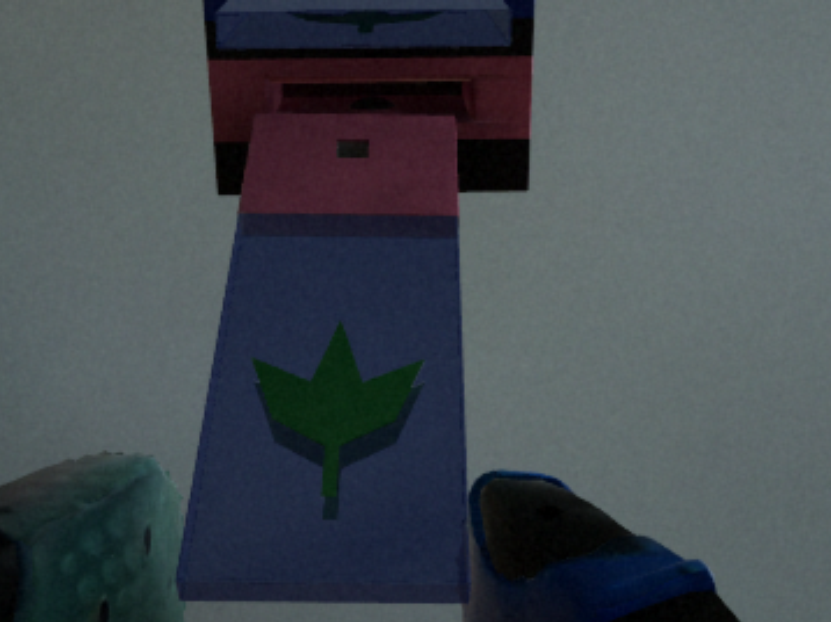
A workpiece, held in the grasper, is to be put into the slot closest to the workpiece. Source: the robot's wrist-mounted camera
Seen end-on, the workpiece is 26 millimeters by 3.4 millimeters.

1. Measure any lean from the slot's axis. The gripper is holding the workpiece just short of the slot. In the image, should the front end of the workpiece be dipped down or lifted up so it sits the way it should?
down
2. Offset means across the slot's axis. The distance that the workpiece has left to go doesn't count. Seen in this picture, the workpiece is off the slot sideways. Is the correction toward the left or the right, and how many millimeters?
Toward the right, 2.2 mm
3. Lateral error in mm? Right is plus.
-2.2 mm
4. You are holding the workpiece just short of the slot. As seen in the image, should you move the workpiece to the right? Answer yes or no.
Yes
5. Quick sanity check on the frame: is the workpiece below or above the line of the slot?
Below
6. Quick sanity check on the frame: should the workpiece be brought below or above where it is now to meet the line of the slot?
Above
